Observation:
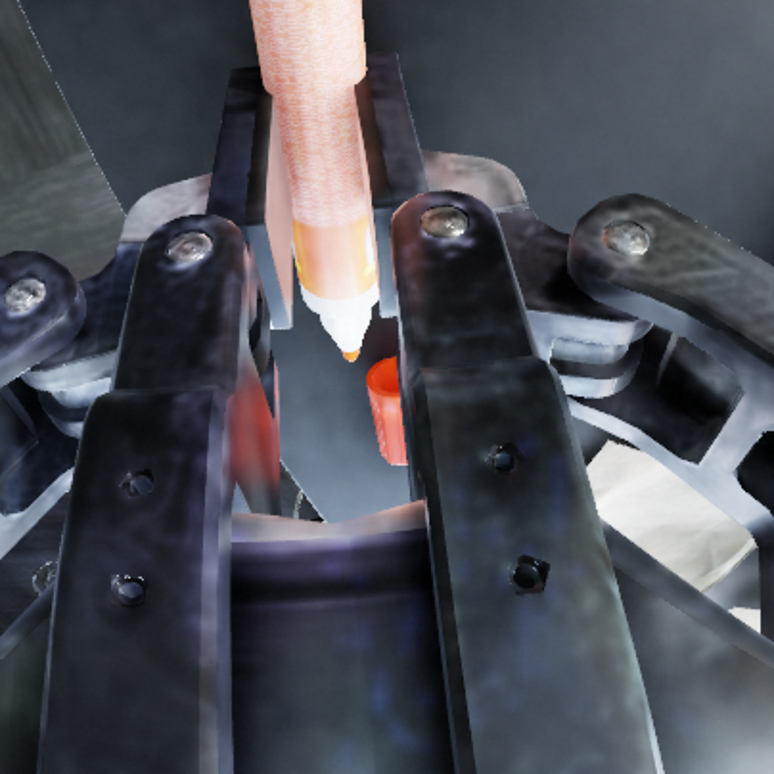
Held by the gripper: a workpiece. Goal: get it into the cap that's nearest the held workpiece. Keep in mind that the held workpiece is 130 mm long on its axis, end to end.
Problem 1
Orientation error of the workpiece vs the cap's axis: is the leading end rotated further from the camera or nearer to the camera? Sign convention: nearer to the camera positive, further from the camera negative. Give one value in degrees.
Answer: -14
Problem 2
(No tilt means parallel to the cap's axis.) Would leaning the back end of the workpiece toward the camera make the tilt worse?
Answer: Yes
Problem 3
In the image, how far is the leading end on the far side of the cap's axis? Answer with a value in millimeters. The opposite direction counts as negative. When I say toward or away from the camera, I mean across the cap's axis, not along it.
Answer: -3
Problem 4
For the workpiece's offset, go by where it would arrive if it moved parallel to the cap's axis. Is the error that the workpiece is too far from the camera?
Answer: No
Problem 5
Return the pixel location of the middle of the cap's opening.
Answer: (396,376)
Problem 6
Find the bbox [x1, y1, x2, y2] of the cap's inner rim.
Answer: [372, 360, 420, 392]
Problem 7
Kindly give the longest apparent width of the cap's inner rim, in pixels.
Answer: 48 px
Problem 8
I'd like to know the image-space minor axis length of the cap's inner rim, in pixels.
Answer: 31 px
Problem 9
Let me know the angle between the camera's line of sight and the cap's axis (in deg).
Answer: 47°
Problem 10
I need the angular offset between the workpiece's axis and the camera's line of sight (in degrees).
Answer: 35°
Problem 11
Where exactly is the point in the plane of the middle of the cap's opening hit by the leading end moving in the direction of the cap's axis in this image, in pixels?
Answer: (355,390)
